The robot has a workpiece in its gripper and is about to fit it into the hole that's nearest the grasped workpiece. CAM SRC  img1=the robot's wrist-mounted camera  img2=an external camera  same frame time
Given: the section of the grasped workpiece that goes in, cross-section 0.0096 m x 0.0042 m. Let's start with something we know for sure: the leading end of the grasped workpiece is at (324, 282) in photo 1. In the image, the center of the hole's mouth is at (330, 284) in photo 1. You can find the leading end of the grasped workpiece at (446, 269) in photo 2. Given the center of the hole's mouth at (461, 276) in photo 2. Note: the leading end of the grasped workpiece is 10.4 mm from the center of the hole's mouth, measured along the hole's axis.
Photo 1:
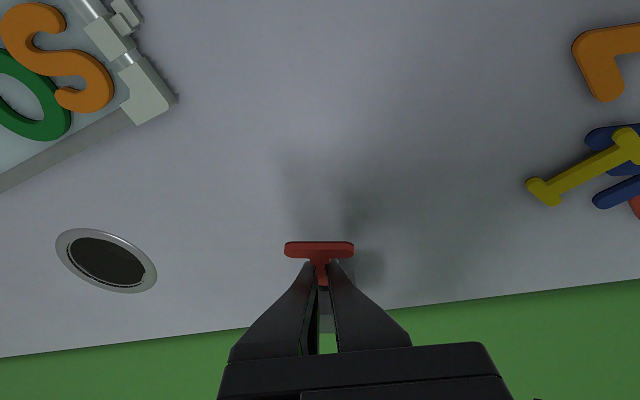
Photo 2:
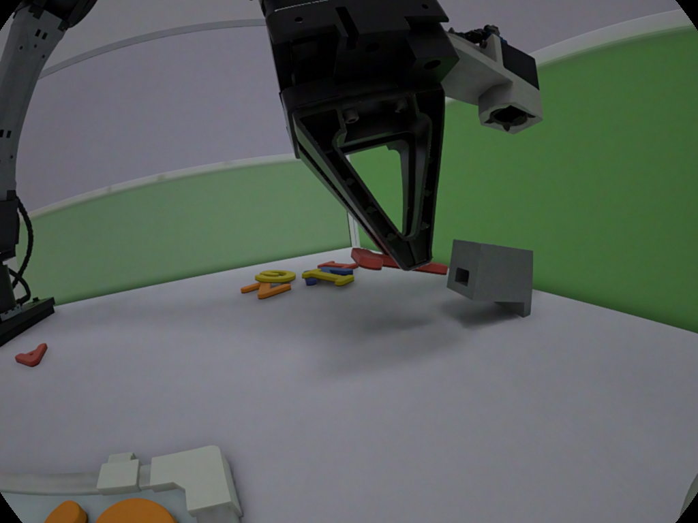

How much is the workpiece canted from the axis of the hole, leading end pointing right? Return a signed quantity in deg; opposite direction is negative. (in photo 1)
-0.3
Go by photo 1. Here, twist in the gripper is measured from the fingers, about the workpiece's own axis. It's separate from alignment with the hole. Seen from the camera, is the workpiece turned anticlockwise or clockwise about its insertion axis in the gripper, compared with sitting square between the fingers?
Clockwise
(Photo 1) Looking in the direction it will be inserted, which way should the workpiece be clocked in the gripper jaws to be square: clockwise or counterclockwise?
Counterclockwise
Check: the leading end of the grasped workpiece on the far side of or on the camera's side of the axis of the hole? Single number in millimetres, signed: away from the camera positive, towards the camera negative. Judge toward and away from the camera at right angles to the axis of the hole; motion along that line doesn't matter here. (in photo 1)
-2.6
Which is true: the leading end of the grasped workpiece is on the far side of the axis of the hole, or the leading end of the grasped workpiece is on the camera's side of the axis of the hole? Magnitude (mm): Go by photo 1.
camera's side, 2.6 mm
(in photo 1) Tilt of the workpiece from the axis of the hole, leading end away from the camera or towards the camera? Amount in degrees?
away, 3.1°
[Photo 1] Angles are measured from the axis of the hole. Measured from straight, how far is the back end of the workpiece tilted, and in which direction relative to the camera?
3.1°, toward the camera
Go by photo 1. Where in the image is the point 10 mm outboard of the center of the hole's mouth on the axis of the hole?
(328, 277)
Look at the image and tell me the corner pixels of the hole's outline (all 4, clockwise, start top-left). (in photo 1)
(319, 279), (341, 278), (341, 290), (319, 291)
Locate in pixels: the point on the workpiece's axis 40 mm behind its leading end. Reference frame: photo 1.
(317, 249)
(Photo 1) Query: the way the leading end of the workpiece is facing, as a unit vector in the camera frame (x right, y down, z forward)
[0.09, 0.58, 0.81]
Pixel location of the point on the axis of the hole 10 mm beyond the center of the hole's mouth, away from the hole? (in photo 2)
(444, 275)
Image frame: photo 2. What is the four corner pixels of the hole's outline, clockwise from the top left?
(456, 266), (469, 271), (467, 286), (454, 281)
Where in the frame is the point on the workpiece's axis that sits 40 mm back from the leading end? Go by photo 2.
(363, 257)
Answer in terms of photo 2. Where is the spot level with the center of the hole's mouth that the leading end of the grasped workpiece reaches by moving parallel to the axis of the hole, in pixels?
(465, 271)
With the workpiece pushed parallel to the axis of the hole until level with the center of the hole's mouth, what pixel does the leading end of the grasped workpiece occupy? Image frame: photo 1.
(326, 290)
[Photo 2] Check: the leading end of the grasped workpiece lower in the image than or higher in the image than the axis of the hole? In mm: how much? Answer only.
higher, 2.7 mm
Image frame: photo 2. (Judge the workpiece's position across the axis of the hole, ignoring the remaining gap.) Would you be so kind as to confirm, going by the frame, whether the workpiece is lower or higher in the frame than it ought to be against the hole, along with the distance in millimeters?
Higher, 2.7 mm
